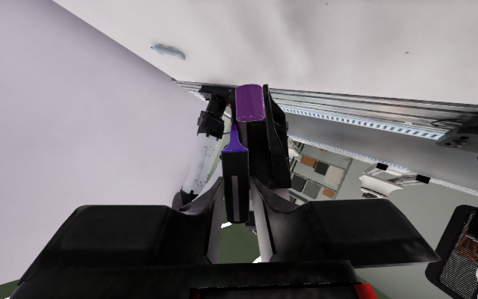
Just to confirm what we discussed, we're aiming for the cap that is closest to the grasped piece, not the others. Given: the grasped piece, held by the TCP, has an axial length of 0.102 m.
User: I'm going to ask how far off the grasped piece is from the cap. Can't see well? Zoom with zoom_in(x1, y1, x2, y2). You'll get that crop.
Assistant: zoom_in(180, 70, 280, 170)
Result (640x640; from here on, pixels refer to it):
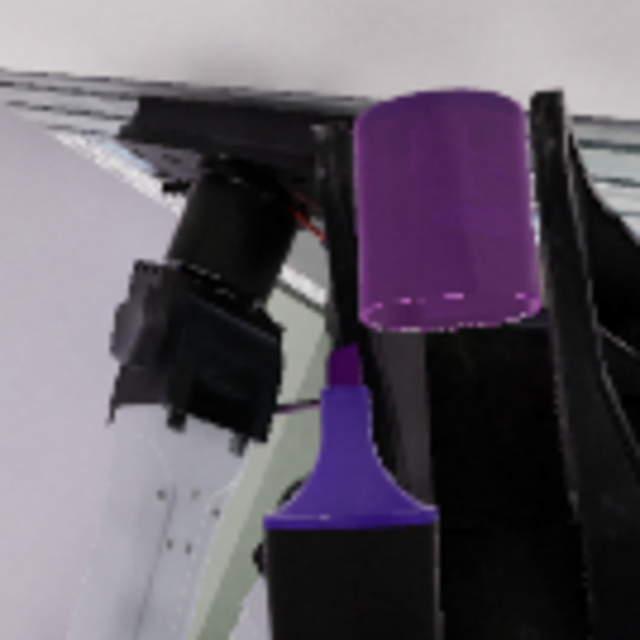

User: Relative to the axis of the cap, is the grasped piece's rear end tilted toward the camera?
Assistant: no

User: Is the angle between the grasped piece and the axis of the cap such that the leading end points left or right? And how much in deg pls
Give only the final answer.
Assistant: right, 1°
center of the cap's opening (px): (449, 312)
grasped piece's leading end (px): (342, 344)
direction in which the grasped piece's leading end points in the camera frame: [-0.04, -1.00, -0.08]
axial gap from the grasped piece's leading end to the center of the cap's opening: 2.3 mm
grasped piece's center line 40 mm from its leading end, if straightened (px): (354, 604)
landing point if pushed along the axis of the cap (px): (342, 329)
